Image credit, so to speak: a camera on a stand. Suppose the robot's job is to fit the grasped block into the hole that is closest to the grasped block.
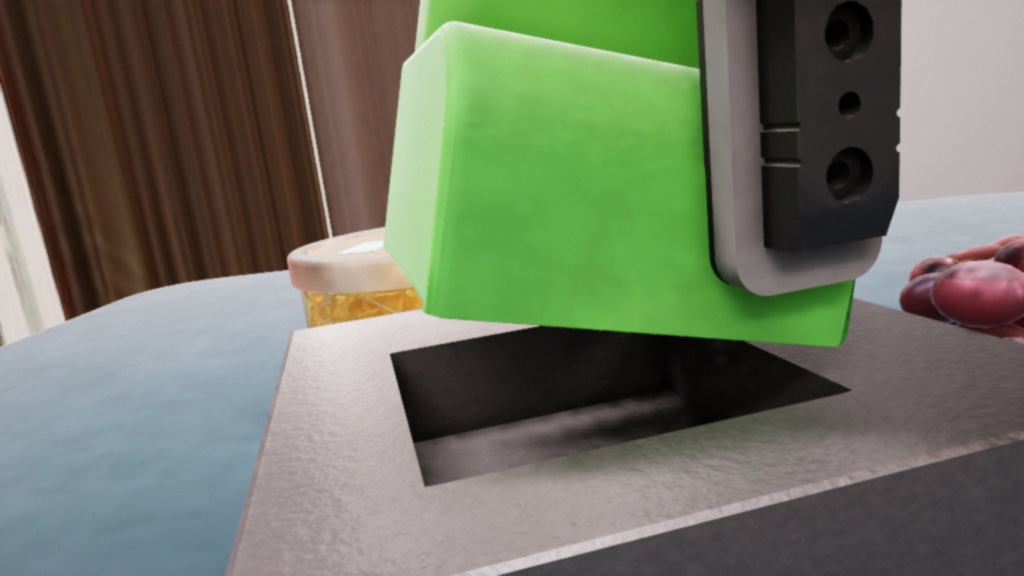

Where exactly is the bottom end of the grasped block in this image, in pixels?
(574, 289)
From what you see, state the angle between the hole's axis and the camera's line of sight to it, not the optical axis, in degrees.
71 deg
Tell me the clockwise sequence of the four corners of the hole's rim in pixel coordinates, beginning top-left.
(389, 353), (661, 303), (853, 390), (424, 487)
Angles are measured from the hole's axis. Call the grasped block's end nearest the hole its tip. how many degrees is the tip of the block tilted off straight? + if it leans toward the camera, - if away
+4°
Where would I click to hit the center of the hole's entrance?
(578, 368)
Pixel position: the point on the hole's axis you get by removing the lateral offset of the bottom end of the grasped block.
(569, 288)
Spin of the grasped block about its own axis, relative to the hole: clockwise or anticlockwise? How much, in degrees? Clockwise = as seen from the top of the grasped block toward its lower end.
Anticlockwise, 1 deg
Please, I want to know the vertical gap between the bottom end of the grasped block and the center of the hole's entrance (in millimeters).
15.1 mm
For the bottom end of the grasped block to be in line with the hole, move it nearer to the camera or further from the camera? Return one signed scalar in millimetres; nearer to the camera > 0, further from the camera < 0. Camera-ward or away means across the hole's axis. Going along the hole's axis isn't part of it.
-0.6
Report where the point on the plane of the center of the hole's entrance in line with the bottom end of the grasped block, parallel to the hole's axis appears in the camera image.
(582, 369)
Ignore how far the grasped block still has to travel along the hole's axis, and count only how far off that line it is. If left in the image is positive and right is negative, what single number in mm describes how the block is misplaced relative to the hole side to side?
-0.9 mm
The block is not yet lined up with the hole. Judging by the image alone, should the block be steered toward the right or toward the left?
Toward the left
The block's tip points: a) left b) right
a
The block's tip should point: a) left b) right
b
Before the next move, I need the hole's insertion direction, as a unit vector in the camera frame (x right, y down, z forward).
[0.12, 0.97, 0.21]
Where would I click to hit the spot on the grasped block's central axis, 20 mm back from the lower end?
(591, 176)
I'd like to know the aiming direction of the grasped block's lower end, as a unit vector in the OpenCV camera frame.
[-0.13, 0.98, 0.16]
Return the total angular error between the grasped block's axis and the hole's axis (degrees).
15 deg
